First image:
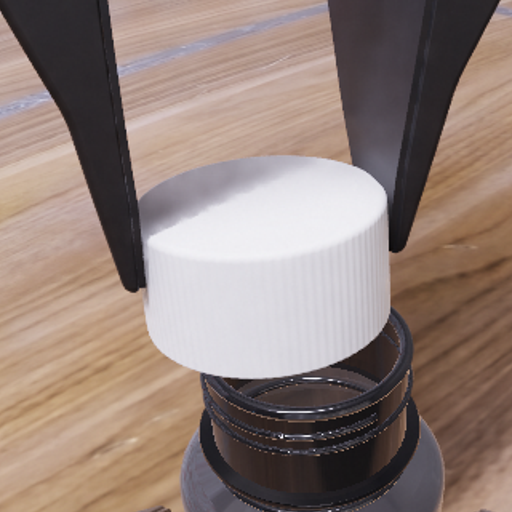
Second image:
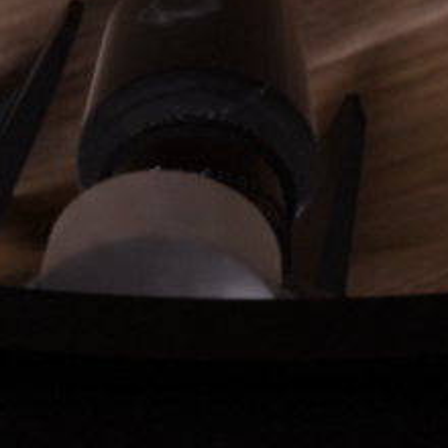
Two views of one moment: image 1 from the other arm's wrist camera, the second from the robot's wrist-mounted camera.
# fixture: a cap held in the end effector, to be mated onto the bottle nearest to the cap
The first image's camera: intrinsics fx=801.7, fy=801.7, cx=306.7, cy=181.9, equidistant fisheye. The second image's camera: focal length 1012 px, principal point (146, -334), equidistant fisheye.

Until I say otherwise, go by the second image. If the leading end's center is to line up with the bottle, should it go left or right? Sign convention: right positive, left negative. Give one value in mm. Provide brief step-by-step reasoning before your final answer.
Leading end at (163, 264), bottle at (190, 268)
Gap along the axis ≈ 4.0 mm
Pushed straight on, it lands at (164, 249)
Its miss has a component of 27.8 px left
Scale that way ≈ 6.11 px/mm
Offset = 27.8 / 6.11 = 4.5 mm
=> 4.5

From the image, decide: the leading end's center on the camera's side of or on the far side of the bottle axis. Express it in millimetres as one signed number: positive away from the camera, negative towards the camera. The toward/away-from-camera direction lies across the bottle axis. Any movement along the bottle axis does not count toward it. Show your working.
The second image: leading end at (163, 264), bottle at (190, 268)
The first image: leading end at (268, 309), bottle at (305, 339)
Let g be the gap along the axis, d the offset away from the second image's camera, and s the offset to the right in the second image
s ≈ -4.5 mm
In the second image it looks -0.4 mm out along the axis: 0.67 g + 0.74 d + 0.01 s = -0.4
In the first image it looks 4.9 mm out along the axis: 0.78 g - 0.6 d + 0.16 s = 4.9
Solving: g = 4.0 mm, d = -4.1 mm
=> -4.1

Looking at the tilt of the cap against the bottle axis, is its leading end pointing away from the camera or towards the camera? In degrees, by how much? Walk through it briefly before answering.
If it were straight, the cap would be seen about 42° from end-on
It's seen about 36° from end-on
Its tail end leans 42 - 36 = 6° towards the camera, so its leading end points away from the camera
=> away, 6°
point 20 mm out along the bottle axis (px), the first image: (299, 226)
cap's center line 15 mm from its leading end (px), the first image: (259, 220)
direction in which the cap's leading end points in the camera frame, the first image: [0.06, 0.93, 0.36]
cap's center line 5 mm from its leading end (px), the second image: (161, 282)
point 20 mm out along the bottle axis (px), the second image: (185, 351)
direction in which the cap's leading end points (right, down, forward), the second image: [0.07, -0.03, 1.00]
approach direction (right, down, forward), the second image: [0.08, -0.14, 0.99]
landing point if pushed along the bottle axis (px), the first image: (269, 330)

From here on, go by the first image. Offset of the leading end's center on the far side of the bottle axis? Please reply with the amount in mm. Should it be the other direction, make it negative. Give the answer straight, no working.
3.0

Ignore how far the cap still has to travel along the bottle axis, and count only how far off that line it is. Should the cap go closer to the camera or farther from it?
Closer
